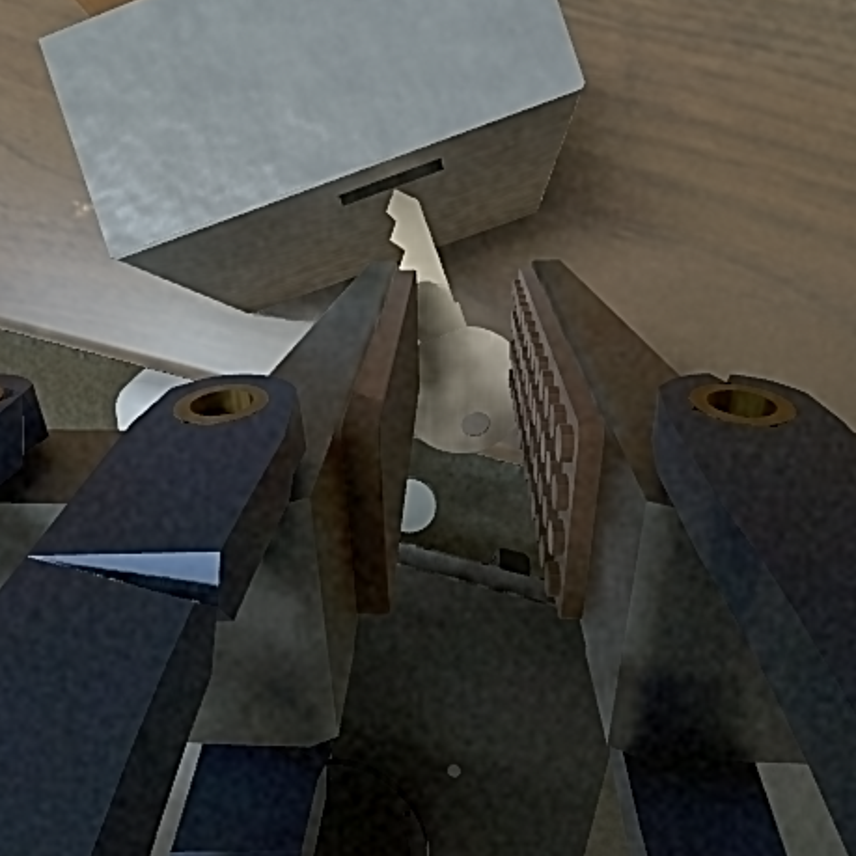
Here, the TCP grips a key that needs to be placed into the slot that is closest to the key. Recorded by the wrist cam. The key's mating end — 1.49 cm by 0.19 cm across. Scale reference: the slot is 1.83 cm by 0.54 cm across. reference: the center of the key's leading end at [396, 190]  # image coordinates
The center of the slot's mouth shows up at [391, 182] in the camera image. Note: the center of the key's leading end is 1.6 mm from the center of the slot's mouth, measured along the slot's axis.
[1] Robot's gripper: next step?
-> It's lined up and straight, so guide it straight in.

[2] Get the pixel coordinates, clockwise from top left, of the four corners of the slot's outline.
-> [336, 196], [442, 157], [444, 169], [342, 206]

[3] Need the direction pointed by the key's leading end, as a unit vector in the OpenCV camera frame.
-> [-0.32, -0.95, -0.02]

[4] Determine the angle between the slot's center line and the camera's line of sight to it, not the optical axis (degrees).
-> 70°

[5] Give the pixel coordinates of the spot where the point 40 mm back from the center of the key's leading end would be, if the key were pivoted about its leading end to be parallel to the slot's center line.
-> [472, 418]
